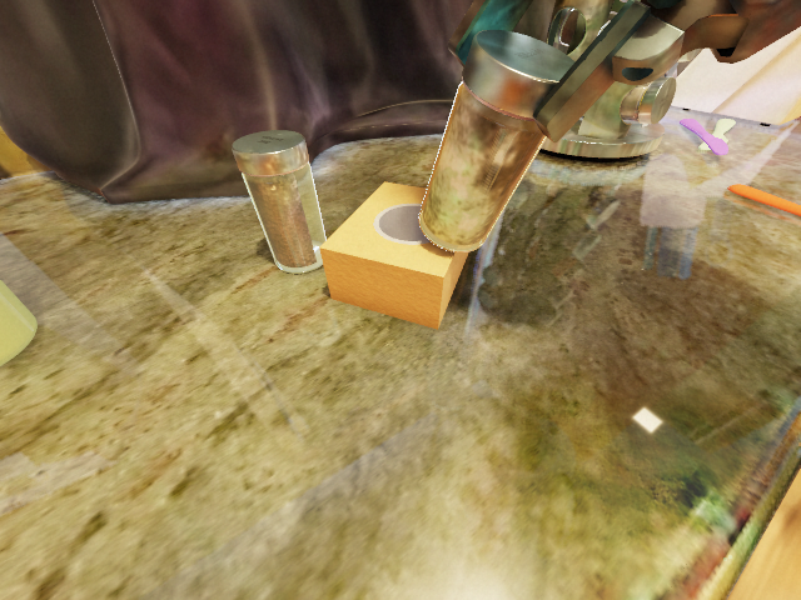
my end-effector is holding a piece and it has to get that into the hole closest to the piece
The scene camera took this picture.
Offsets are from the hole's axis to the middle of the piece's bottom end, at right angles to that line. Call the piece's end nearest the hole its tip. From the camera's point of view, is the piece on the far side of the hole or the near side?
The near side

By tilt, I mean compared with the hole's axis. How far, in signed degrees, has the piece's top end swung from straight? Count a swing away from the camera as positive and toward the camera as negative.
-11°
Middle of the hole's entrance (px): [412, 222]
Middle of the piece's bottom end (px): [451, 227]
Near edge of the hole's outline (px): [409, 241]
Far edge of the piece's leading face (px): [453, 205]
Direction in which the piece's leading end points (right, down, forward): [-0.19, 0.53, 0.83]
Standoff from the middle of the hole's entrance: 6.4 mm
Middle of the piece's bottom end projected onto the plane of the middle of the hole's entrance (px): [450, 236]
